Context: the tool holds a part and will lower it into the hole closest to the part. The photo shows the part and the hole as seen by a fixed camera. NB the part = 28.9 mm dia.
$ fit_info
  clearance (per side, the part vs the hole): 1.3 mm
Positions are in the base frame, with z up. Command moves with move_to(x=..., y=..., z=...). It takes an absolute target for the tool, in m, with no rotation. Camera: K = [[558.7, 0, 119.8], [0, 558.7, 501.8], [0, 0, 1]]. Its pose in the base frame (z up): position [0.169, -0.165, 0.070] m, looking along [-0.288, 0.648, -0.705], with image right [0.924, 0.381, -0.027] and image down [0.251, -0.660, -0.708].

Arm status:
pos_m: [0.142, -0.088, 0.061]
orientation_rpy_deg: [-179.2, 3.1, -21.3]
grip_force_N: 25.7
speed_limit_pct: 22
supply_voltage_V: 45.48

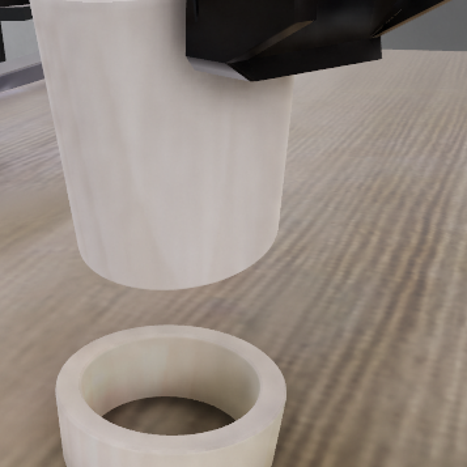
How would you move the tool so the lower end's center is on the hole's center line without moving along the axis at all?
move_to(x=0.142, y=-0.087, z=0.061)
